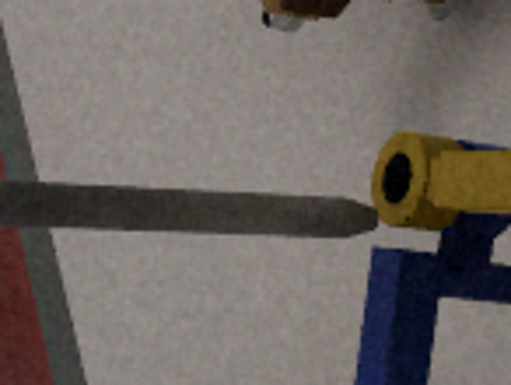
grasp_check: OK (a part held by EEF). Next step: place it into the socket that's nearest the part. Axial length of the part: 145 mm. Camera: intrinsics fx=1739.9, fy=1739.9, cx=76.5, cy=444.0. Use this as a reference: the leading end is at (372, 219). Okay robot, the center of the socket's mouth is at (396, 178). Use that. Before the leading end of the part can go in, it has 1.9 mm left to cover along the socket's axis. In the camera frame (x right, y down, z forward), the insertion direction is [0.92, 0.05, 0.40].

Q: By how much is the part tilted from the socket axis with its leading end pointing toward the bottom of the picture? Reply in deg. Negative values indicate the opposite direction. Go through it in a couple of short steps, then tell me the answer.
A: Leading end at (372, 219)
50 mm back along its center line: (74, 206)
If it were straight, that would be at (61, 181)
The difference has a component of 22.2 px toward the bottom of the picture
At about 7.46 px/mm, that's 22.2 / 7.46 = 3.0 mm
Its back end leans asin(3.0 / 50) = 3° that way, so its leading end points toward the top of the picture
=> -3

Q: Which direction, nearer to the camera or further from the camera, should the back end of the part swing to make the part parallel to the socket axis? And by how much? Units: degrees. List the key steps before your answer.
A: Leading end at (372, 219)
50 mm back along its center line: (74, 206)
If it were straight, that would be at (61, 181)
The difference has a component of 13.3 px nearer to the camera
At about 2.84 px/mm, that's 13.3 / 2.84 = 4.7 mm
Its back end leans asin(4.7 / 50) = 5° that way, so its leading end points further from the camera
=> further, 5 deg

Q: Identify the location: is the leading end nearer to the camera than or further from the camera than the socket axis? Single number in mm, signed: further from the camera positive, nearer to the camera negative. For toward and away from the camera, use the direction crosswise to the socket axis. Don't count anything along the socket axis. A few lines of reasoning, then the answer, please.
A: Leading end at (372, 219), socket at (396, 178)
Gap along the axis ≈ 1.9 mm
Pushed straight in, it lands at (383, 220)
Its miss has a component of 7.0 px further from the camera
Scale that way ≈ 3.73 px/mm
Offset = 7.0 / 3.73 = 1.9 mm
=> 1.9

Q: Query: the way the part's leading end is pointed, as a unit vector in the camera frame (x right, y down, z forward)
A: [0.88, -0.03, 0.47]

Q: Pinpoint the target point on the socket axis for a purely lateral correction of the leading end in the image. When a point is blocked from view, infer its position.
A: (385, 177)
